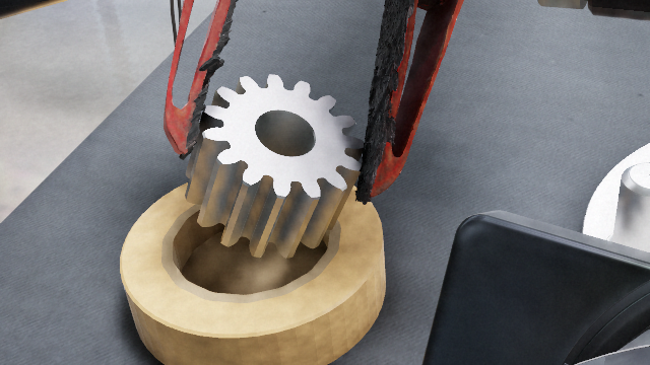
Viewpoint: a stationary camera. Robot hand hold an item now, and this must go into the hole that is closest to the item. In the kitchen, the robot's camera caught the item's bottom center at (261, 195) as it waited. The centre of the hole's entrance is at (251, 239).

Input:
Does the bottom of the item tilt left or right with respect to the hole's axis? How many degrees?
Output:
left, 19°

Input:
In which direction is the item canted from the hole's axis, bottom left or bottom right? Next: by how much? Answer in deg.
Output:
left, 19°

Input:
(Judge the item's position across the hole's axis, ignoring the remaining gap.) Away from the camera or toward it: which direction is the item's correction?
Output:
Toward the camera.

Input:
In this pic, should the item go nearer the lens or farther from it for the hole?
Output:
Nearer

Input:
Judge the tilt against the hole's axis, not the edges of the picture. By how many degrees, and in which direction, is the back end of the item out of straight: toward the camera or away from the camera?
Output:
16°, toward the camera

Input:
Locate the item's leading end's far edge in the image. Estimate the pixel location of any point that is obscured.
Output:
(258, 137)

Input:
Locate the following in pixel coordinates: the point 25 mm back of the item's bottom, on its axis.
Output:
(285, 133)

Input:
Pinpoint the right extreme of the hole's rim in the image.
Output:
(329, 225)

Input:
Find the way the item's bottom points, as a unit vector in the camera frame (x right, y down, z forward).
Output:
[-0.29, 0.63, 0.72]

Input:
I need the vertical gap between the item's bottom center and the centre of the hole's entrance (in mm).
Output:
12 mm

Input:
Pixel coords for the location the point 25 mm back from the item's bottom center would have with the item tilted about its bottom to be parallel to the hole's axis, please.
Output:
(249, 117)

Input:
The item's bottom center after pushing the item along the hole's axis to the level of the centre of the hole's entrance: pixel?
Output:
(267, 228)
